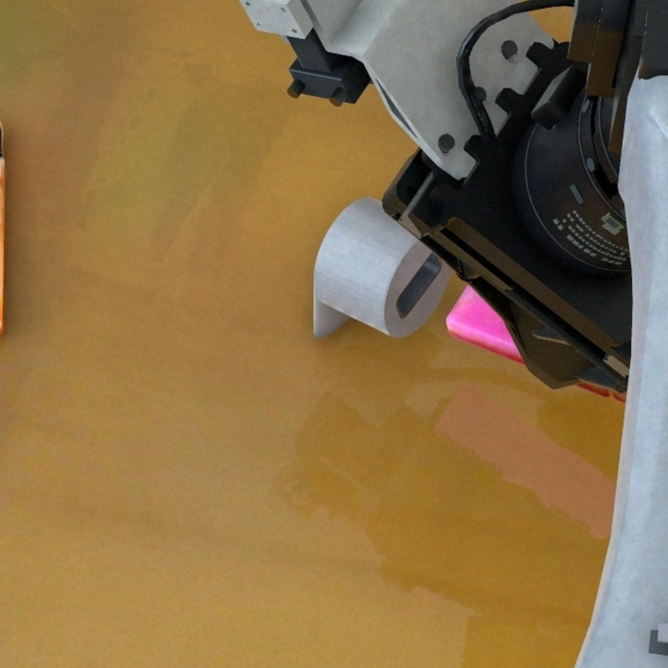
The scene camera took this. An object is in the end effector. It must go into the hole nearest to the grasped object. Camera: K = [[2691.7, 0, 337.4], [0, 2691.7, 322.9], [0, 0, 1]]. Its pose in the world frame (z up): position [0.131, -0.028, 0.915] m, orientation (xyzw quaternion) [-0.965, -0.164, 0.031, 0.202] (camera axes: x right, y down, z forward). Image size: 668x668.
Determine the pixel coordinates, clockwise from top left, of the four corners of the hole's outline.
(434,250), (441,268), (403,318), (396,300)
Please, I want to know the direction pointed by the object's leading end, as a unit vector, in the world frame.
[-0.95, 0.18, -0.25]
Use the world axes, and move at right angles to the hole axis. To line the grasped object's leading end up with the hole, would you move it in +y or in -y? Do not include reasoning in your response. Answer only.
-y
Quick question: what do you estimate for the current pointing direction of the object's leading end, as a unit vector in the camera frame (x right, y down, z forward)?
[-0.84, -0.34, 0.42]
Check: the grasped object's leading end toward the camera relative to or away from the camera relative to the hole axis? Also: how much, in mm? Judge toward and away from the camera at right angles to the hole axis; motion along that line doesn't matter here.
3.1 mm away
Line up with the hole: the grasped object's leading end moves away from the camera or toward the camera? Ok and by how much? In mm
3.1 mm toward
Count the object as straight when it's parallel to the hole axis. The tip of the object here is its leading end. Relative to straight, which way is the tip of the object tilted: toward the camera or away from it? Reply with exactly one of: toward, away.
toward
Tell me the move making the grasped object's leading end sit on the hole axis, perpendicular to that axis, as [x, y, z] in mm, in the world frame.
[-1.1, -1.1, 2.7]
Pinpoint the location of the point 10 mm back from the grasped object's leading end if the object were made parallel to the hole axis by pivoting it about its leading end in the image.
(483,314)
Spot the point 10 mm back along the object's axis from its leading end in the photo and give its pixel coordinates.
(484,313)
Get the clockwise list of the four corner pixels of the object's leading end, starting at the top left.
(473,271), (477,287), (446,335), (442,319)
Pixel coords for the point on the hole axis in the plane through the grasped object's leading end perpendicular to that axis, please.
(456,302)
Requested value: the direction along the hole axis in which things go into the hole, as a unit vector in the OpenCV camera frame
[-0.79, -0.39, 0.48]
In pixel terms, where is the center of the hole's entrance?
(419,284)
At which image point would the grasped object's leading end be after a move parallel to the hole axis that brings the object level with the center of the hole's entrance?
(423,285)
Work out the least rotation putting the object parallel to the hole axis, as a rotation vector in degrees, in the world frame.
[1, -2, -4]
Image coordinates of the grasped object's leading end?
(460,303)
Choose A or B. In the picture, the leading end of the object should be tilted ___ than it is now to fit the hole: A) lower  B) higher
B
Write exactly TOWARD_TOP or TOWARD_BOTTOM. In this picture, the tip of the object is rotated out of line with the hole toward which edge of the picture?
TOWARD_BOTTOM
